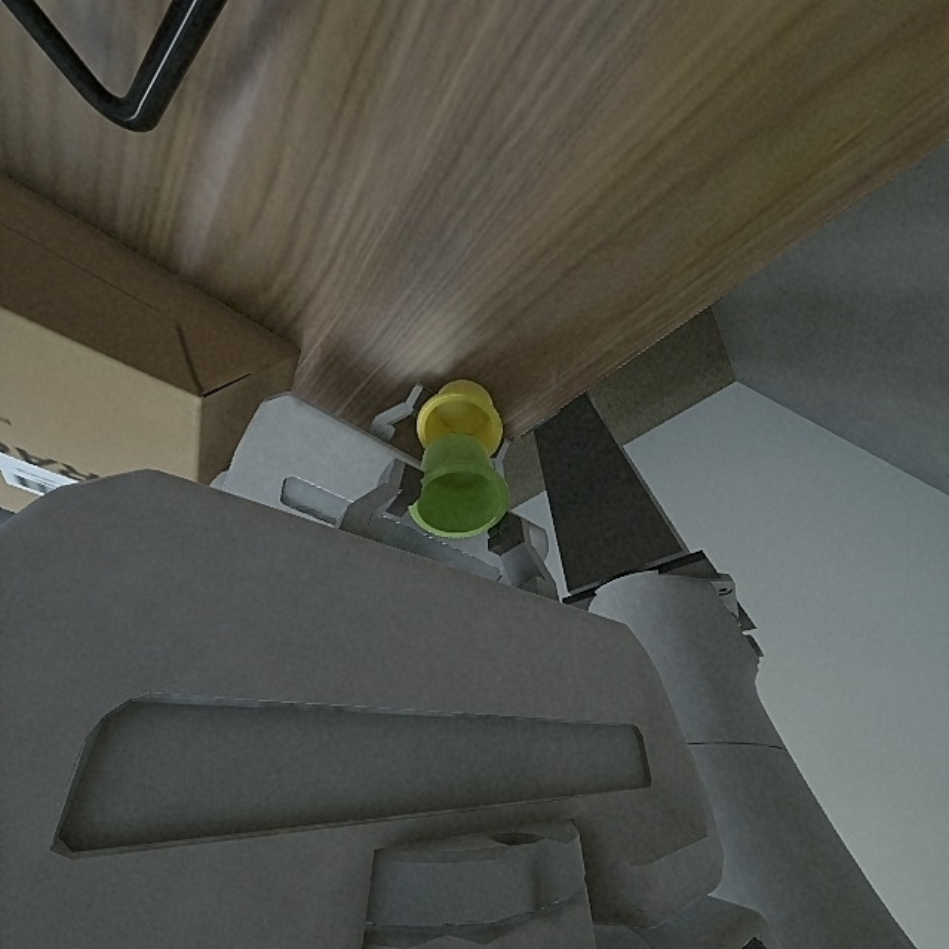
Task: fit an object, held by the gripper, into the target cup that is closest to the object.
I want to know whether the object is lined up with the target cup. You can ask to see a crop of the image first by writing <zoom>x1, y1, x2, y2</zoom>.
<zoom>350, 330, 540, 520</zoom>
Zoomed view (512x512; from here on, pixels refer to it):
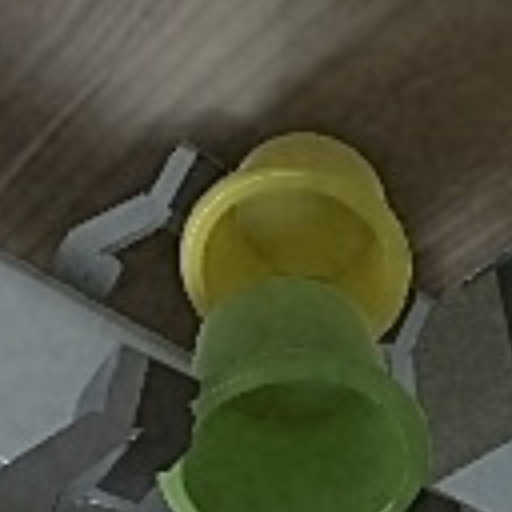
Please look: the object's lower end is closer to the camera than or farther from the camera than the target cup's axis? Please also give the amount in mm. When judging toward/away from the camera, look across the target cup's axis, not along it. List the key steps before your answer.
Leading end at x=286, y=353, target cup at x=294, y=276
Gap along the axis ≈ 21.2 mm
Pushed straight in, it lands at x=295, y=301
Its miss has a component of 25.1 px farther from the camera
Scale that way ≈ 3.54 px/mm
Offset = 25.1 / 3.54 = 7.1 mm
Answer: 7.1 mm farther
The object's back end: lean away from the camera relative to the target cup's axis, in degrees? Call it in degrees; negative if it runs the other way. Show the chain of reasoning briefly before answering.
Leading end at x=286, y=353
30 mm back along its center line: x=294, y=444
If it were straight, that would be at x=269, y=446
The difference has a component of 5.0 px closer to the camera
At about 3.79 px/mm, that's 5.0 / 3.79 = 1.3 mm
Its back end leans asin(1.3 / 30) = 2° that way, so its leading end points farther from the camera
Answer: -2
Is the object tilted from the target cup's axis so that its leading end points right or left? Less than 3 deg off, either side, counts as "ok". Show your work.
Leading end at x=286, y=353
30 mm back along its center line: x=294, y=444
If it were straight, that would be at x=269, y=446
The difference has a component of 23.9 px right
At about 5.24 px/mm, that's 23.9 / 5.24 = 4.6 mm
Its back end leans asin(4.6 / 30) = 9° that way, so its leading end points left
Answer: left
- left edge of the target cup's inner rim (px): x=200, y=258
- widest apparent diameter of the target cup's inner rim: 188 px
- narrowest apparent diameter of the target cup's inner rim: 160 px
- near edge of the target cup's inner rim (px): x=310, y=189
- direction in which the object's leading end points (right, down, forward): [-0.10, -0.61, 0.78]
